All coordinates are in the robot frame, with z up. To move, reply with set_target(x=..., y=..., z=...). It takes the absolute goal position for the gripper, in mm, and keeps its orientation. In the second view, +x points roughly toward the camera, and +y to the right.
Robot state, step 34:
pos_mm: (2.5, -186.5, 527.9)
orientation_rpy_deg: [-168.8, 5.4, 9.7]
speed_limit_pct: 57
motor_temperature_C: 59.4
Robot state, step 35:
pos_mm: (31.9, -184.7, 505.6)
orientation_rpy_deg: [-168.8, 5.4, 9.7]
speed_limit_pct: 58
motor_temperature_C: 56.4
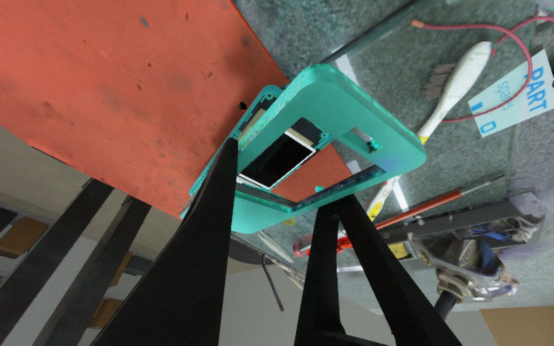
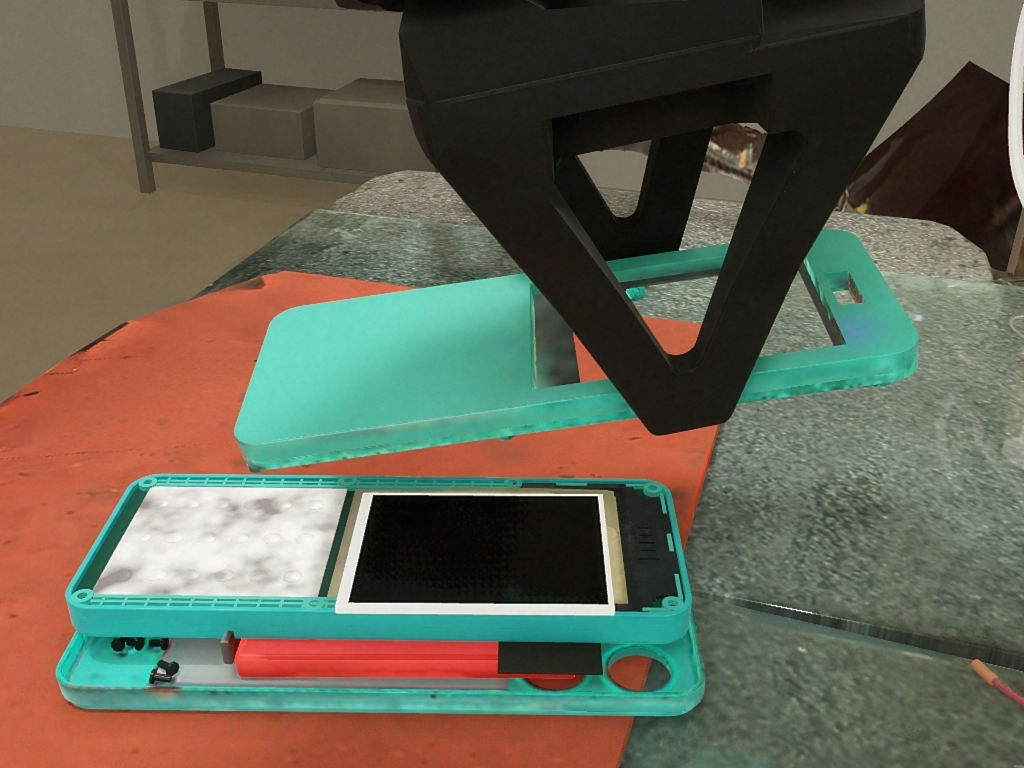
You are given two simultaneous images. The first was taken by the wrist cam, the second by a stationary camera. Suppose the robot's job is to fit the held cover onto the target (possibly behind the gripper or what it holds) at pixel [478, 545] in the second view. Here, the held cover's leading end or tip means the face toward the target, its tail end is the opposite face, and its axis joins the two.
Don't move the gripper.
set_target(x=31.9, y=-184.7, z=505.6)
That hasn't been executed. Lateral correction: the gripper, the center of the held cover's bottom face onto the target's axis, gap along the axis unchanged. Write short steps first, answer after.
Now at (31.9, -184.7, 505.6)
Move by (11.9, -15.2, 0.0)
x: 31.9 + 11.9 = 43.8
y: -184.7 - 15.2 = -199.9
z: 505.6 + 0.0 = 505.6
Answer: set_target(x=43.8, y=-199.9, z=505.6)
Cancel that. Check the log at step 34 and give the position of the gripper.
(2.5, -186.5, 527.9)
